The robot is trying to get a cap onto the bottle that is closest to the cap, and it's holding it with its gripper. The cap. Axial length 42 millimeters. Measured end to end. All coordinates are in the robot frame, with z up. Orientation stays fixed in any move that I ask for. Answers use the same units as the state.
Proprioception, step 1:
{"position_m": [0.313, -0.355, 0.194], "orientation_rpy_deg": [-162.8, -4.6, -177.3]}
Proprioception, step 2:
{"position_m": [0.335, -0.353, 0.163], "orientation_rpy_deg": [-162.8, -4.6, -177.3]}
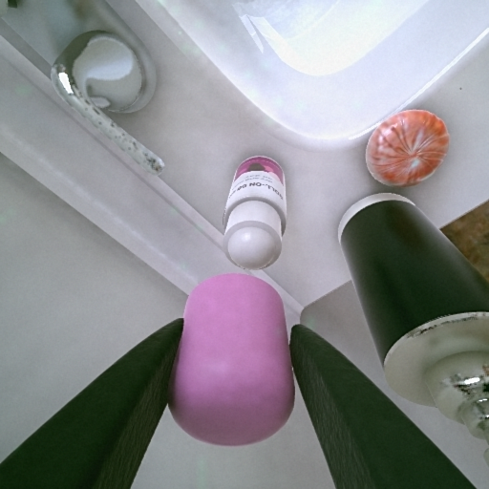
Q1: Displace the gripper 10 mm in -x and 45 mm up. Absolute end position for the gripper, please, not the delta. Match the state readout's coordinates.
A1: [0.325, -0.353, 0.208]
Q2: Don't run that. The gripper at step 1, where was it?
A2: [0.313, -0.355, 0.194]
